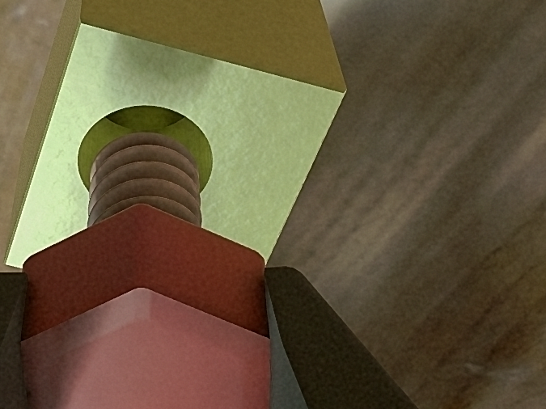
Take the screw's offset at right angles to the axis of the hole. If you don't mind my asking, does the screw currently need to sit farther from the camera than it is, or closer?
farther
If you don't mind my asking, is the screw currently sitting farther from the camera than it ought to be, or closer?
closer
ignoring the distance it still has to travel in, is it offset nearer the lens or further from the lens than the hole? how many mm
nearer the lens, 6 mm
